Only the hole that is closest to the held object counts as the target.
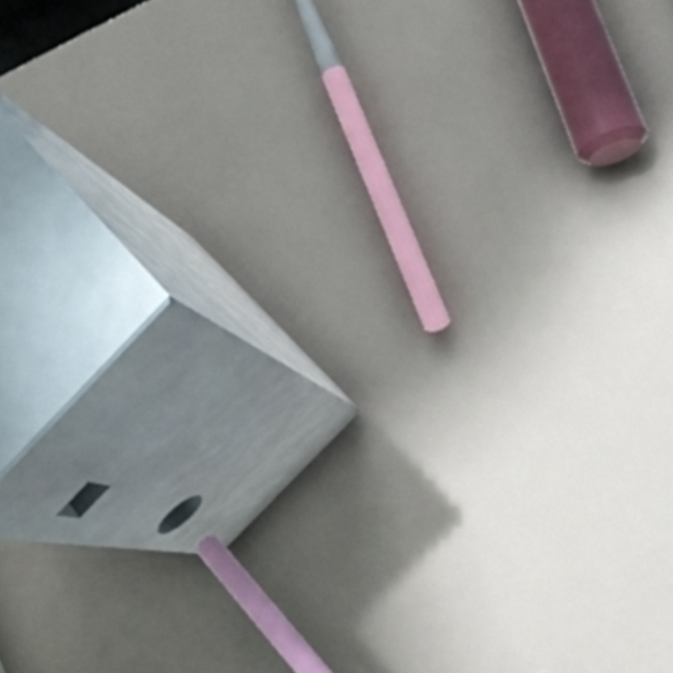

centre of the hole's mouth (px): (180, 514)
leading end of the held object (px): (204, 542)
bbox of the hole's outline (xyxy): [157, 495, 202, 534]
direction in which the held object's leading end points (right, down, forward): [-0.60, -0.54, 0.59]
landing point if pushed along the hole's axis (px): (182, 514)

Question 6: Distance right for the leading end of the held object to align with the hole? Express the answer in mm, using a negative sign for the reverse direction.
-0.4

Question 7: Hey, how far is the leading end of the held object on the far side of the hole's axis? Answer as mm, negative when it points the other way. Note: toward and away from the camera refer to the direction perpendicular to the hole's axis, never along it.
0.7

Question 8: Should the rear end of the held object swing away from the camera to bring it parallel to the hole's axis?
yes

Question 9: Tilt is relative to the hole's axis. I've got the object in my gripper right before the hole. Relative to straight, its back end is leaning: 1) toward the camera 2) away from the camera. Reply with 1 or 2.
1
